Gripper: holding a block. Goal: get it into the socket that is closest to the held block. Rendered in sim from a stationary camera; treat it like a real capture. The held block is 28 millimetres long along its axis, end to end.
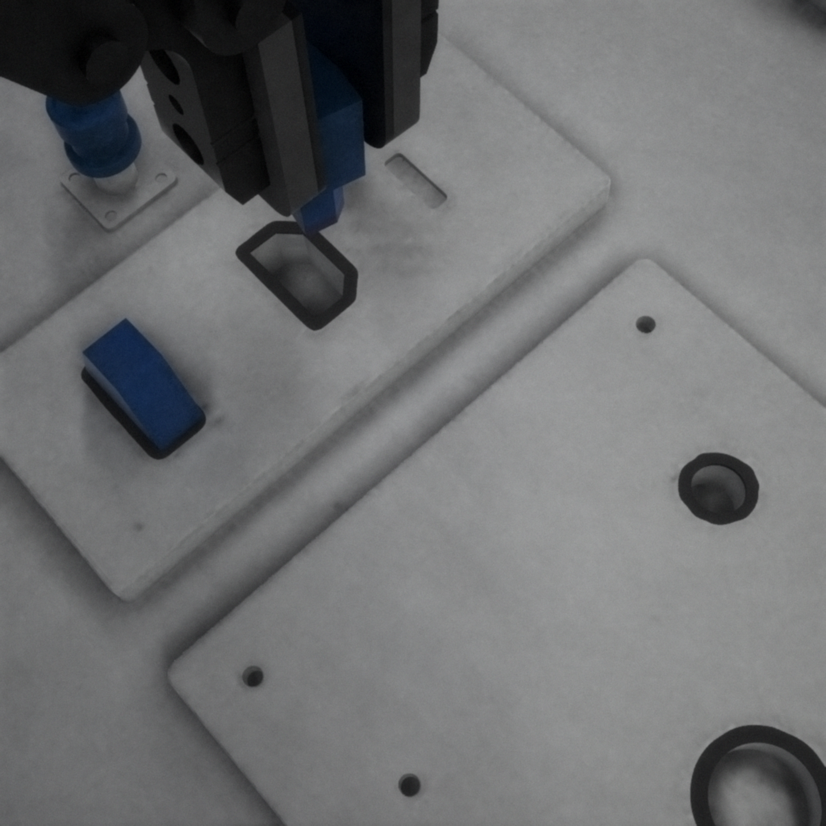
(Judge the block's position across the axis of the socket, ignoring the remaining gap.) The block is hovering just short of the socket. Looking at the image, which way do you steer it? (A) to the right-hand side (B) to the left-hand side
B

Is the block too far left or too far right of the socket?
right

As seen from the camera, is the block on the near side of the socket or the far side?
near

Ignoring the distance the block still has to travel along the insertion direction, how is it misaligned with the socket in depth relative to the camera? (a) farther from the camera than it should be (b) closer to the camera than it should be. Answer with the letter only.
b

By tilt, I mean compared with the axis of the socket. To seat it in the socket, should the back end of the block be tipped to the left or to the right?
left

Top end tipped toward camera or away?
away
